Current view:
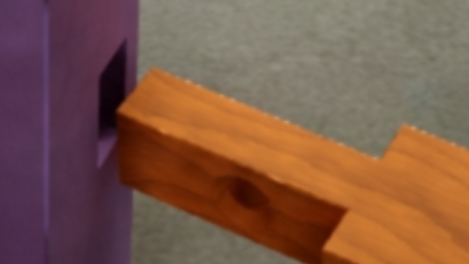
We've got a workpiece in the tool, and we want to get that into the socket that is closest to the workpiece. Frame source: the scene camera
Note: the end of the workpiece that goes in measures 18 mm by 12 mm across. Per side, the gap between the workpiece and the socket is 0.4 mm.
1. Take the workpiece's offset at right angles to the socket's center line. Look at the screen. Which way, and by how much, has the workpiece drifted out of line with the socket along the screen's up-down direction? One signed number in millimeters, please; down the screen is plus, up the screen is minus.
+3 mm
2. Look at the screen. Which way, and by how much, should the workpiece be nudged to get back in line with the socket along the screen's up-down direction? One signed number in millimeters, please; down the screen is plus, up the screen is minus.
-3 mm
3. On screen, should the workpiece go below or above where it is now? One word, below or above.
above
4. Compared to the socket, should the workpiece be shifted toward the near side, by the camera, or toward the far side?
Toward the near side, 5 mm.
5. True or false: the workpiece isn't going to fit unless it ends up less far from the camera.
True
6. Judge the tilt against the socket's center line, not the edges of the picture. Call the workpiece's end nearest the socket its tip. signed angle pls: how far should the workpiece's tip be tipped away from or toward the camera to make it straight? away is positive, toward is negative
-7°
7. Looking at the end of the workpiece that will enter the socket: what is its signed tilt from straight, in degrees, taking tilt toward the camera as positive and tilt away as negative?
-7°
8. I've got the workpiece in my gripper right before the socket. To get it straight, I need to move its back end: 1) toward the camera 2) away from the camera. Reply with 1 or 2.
2
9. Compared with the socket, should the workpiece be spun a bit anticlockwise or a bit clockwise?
clockwise
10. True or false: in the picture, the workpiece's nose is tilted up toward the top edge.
True
